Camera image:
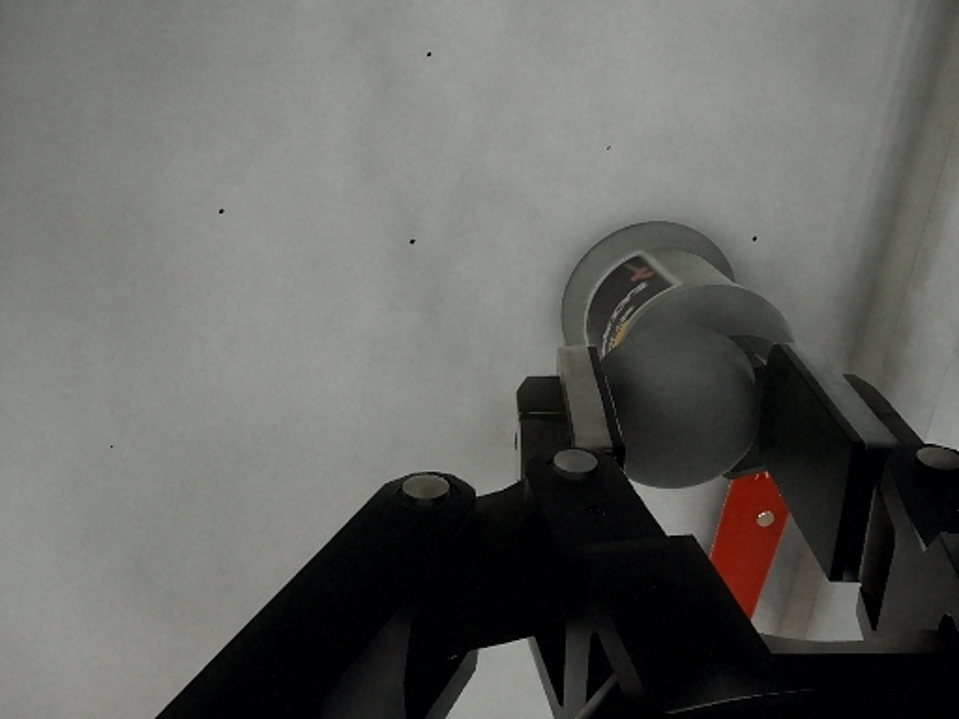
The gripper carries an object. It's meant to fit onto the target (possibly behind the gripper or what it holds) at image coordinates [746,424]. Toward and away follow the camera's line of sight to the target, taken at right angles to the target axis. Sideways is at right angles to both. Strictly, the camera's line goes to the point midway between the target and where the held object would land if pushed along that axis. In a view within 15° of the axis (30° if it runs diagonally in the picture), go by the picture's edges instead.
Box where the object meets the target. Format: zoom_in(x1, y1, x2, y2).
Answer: zoom_in(300, 40, 880, 620)
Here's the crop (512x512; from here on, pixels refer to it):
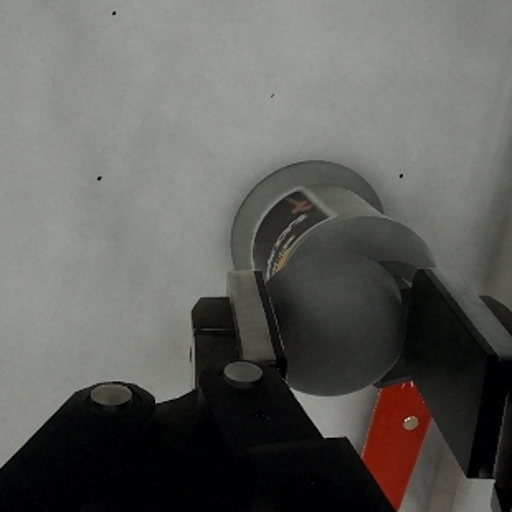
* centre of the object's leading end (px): [326, 316]
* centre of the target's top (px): [394, 339]
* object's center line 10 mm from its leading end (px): [336, 346]
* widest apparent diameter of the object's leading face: 152 px
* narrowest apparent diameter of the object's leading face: 121 px
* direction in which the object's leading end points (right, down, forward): [-0.02, -0.54, 0.84]
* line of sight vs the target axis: 33.5 degrees
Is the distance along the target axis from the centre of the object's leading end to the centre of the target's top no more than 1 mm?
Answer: no
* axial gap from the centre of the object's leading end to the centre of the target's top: 8 mm
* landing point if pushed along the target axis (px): [315, 300]
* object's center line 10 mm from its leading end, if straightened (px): [342, 338]
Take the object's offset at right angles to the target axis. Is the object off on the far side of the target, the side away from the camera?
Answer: No
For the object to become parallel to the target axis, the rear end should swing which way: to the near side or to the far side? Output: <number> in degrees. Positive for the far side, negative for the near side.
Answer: -4.7
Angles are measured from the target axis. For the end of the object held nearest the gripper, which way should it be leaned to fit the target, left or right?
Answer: right
